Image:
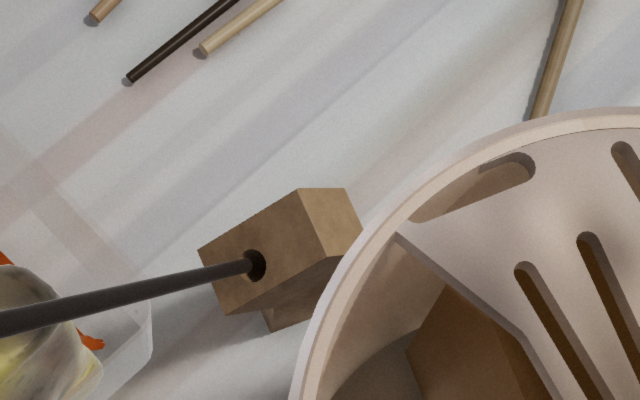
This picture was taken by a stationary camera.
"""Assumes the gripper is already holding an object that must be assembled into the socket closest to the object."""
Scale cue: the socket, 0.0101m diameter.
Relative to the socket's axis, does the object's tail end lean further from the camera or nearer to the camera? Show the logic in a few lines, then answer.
If it were straight, the object would be seen about 33° from end-on
It's seen about 29° from end-on
Its tail end leans 33 - 29 = 4° nearer to the camera, so its leading end points further from the camera
So: nearer

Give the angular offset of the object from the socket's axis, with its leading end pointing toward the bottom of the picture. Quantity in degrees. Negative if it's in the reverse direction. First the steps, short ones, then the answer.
Leading end at (246, 265)
50 mm back along its center line: (157, 287)
If it were straight, that would be at (145, 275)
The difference has a component of 12.5 px toward the bottom of the picture
At about 3.78 px/mm, that's 12.5 / 3.78 = 3.3 mm
Its tail end leans asin(3.3 / 50) = 4° that way, so its leading end points toward the top of the picture
So: -4

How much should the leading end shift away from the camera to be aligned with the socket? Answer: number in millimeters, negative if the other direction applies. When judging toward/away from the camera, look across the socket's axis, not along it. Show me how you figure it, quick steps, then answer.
Leading end at (246, 265), socket at (252, 265)
Gap along the axis ≈ 8.3 mm
Pushed straight in, it lands at (261, 263)
Its miss has a component of 9.4 px nearer to the camera
Scale that way ≈ 2.76 px/mm
Offset = 9.4 / 2.76 = 3.4 mm
So: 3.4

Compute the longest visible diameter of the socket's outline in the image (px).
34

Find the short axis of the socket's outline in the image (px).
28

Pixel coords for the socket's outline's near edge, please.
(266, 264)

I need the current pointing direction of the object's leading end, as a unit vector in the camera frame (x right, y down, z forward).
[0.42, -0.07, 0.90]
